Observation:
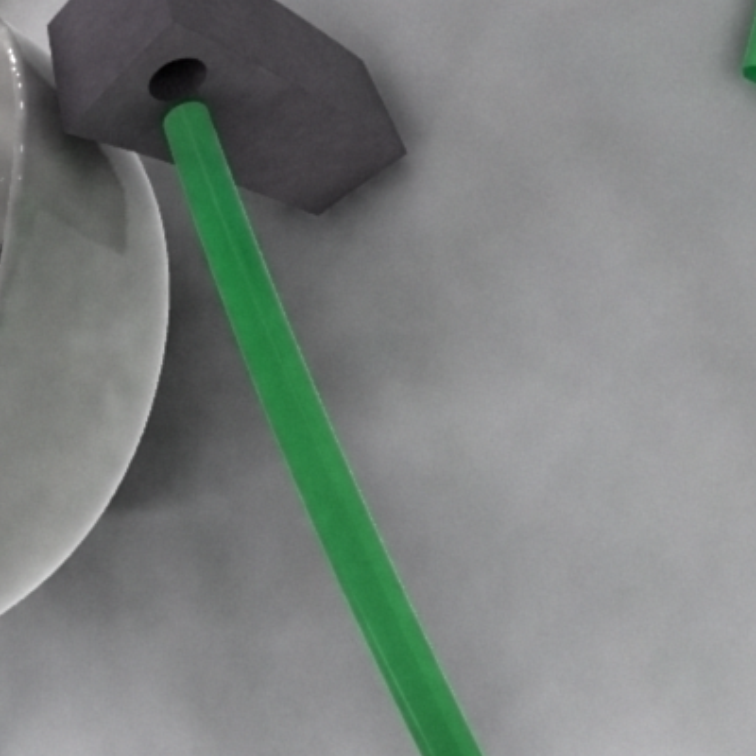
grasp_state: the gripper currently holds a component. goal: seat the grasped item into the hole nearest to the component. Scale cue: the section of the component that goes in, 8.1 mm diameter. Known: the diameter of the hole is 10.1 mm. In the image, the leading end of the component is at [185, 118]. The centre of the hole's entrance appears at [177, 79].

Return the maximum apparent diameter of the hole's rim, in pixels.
62 px
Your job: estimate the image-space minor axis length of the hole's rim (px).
38 px
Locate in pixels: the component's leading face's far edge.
[190, 131]
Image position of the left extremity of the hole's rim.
[148, 91]
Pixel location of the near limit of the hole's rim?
[172, 60]
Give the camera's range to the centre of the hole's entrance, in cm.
14.4 cm
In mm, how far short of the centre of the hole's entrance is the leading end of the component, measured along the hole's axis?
2.1 mm
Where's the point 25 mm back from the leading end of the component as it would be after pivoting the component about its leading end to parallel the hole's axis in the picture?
[217, 215]
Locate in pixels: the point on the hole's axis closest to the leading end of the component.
[179, 86]
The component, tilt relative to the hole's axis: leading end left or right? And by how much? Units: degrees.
Left, 1 degree
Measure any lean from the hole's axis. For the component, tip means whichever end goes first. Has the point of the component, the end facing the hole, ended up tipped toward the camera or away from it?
Away from it
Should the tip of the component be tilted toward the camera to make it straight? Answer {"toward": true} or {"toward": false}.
{"toward": true}
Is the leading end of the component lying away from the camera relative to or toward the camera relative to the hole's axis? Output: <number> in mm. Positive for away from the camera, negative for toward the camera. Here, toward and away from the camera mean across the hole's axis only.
8.6
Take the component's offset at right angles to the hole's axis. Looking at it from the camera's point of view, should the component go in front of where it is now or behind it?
front
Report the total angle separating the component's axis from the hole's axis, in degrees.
2 degrees
